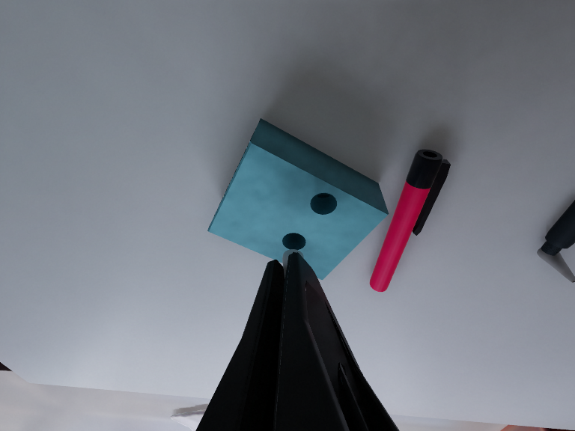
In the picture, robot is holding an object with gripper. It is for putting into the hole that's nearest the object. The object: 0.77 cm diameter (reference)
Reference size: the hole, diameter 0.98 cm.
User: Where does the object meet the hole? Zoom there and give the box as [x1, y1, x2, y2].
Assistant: [250, 180, 350, 280]
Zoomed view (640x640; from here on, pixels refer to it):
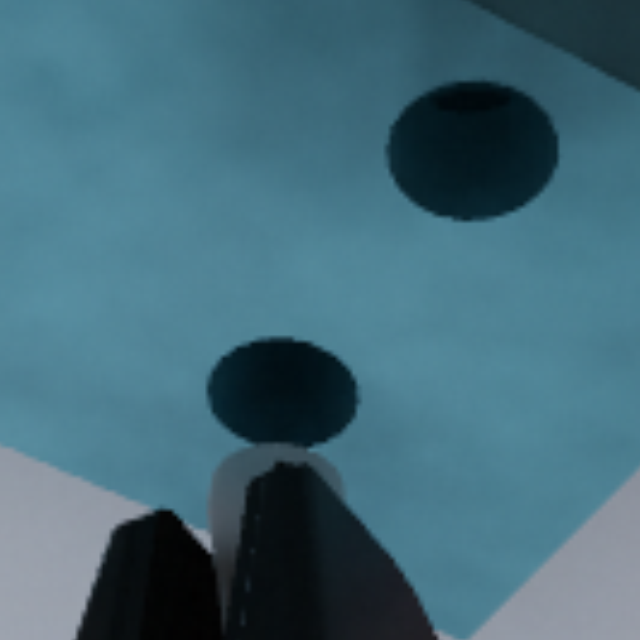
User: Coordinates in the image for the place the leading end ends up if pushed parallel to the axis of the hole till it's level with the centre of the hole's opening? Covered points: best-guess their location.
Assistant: [290, 339]
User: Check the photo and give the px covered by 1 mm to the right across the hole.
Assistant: 15.4
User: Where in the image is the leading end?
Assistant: [277, 490]
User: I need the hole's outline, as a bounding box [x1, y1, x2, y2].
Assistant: [206, 338, 358, 449]
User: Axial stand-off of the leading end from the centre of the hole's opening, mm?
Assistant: 13.1 mm
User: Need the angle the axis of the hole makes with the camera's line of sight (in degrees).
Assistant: 43
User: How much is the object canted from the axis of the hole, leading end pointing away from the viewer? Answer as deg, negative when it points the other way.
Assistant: -1
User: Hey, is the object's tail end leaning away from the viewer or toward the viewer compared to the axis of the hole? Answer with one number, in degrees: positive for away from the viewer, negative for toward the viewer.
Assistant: 1
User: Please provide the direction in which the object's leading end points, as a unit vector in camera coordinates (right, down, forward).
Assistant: [0.07, -0.63, 0.77]
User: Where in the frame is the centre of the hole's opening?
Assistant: [282, 395]
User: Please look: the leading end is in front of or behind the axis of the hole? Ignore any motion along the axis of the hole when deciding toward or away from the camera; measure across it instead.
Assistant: In front
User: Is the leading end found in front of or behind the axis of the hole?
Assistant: In front
